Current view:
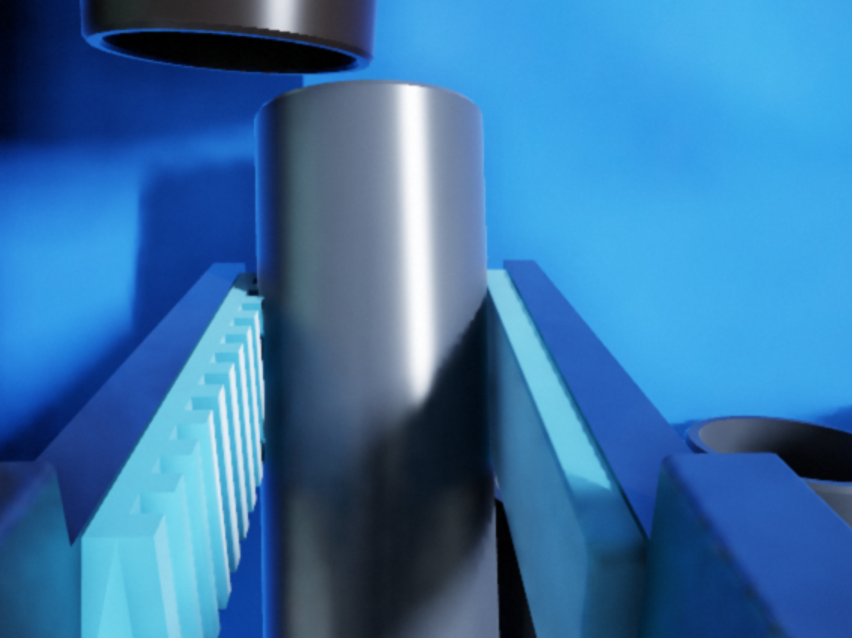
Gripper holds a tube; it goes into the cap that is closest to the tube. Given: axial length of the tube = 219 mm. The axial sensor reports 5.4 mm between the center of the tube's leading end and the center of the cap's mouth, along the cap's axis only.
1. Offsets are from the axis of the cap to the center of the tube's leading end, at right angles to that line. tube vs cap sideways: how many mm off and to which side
14.6 mm, right
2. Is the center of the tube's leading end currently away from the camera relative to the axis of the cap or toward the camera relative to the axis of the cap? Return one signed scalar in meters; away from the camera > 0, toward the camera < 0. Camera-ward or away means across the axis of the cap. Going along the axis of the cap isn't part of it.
0.0023
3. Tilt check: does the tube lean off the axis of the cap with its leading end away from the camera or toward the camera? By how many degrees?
away, 12°
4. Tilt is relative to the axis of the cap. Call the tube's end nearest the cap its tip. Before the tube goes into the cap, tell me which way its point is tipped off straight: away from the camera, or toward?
Away
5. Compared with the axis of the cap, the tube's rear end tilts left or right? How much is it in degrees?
right, 3°
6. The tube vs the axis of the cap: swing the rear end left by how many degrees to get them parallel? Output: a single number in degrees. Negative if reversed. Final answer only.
3
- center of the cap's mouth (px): [234, 53]
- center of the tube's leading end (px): [368, 117]
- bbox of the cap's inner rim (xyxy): [101, 26, 354, 72]
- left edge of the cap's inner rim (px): [105, 43]
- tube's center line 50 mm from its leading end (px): [380, 574]
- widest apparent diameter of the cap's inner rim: 254 px
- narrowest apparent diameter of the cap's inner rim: 40 px
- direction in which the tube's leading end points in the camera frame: [-0.03, -1.00, 0.05]
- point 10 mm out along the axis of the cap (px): [232, 151]
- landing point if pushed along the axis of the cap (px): [371, 67]
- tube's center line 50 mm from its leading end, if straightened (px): [349, 537]
